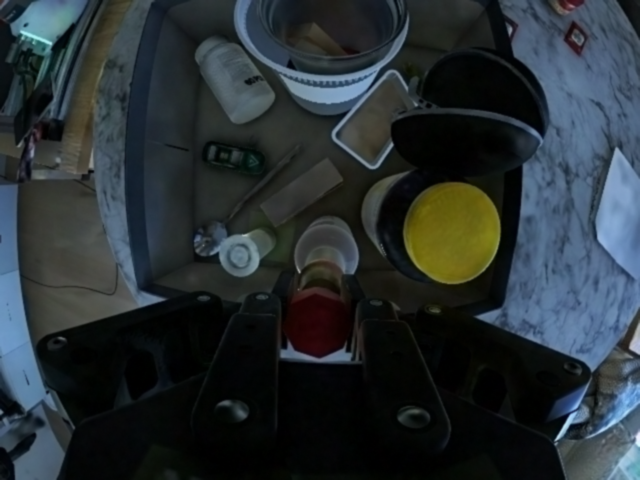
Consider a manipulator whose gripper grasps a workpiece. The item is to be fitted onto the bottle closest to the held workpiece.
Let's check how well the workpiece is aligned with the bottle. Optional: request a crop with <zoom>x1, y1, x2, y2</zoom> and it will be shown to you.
<zoom>270, 260, 370, 360</zoom>
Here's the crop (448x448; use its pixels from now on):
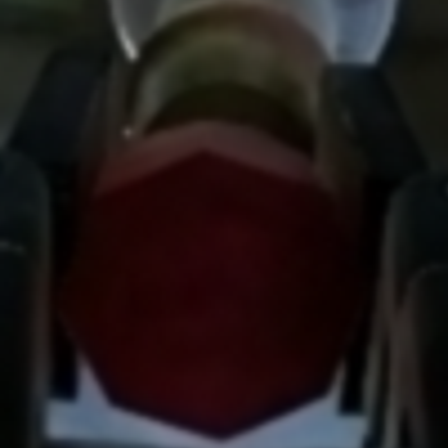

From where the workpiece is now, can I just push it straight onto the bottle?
Not yet. Swing the workpiece's back end 3 deg left and 9 deg farther from the camera, pivoting on its leading end. Then guide it straight on.
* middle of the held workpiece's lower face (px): (211, 251)
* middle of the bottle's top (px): (225, 165)
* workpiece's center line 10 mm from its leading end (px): (213, 284)
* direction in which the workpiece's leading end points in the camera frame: [-0.02, -0.01, 1.00]
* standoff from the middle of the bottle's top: 20.7 mm
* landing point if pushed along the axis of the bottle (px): (224, 169)
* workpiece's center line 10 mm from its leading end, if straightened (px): (203, 301)
